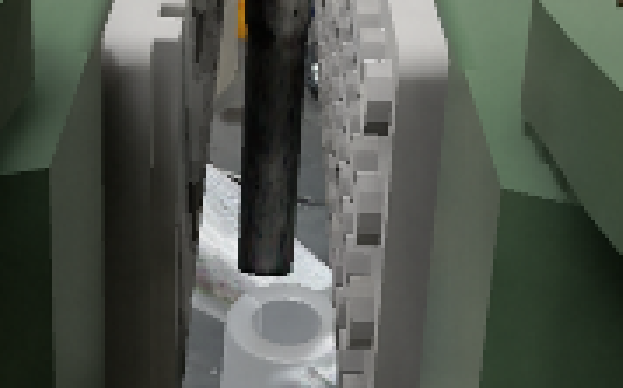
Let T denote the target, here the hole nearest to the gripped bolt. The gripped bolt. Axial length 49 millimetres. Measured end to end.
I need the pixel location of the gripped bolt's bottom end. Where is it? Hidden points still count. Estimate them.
(265, 271)

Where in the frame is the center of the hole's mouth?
(287, 320)

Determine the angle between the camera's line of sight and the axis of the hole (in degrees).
48

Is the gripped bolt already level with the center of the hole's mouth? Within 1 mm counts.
no

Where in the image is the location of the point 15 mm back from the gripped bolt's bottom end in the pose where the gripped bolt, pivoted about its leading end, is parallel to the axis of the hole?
(273, 145)

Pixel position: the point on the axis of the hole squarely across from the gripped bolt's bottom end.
(289, 292)

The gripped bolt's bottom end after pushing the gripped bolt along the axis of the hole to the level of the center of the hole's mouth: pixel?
(263, 299)

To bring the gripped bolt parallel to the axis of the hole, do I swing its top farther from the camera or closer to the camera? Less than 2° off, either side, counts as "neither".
closer

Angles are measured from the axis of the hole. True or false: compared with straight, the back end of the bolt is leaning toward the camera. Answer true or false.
false

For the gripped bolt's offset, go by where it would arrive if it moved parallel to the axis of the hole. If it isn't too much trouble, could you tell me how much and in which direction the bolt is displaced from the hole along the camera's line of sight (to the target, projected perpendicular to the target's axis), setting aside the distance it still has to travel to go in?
3 mm away from the camera

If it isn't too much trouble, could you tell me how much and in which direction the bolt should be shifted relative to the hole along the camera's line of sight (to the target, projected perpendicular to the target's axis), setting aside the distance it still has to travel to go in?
3 mm toward the camera

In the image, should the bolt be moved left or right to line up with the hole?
Right

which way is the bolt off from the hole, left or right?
left

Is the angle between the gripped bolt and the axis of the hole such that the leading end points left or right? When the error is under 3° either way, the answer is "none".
none

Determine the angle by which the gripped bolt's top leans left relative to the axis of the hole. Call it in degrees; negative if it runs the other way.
1

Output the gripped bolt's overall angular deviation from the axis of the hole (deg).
4
